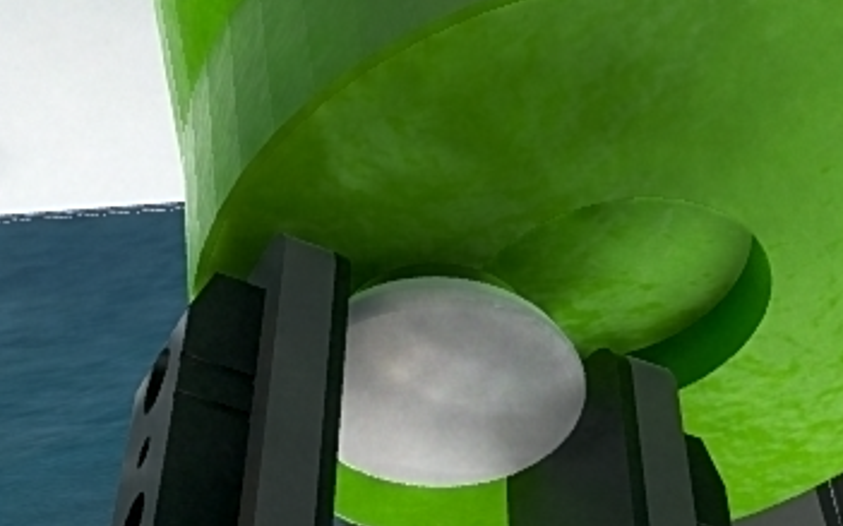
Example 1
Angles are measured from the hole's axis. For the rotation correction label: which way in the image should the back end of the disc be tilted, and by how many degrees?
Right, 8°
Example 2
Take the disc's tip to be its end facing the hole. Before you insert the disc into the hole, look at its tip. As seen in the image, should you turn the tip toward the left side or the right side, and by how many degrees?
The left side, 8 degrees
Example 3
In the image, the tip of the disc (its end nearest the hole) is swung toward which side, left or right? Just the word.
right
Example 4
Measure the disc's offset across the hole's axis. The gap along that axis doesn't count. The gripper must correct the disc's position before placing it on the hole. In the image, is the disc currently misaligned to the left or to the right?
To the left
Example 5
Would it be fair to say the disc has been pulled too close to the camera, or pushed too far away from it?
pulled
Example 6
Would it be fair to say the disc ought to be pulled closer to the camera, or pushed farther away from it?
pushed
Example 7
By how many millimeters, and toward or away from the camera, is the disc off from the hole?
5.4 mm toward the camera.
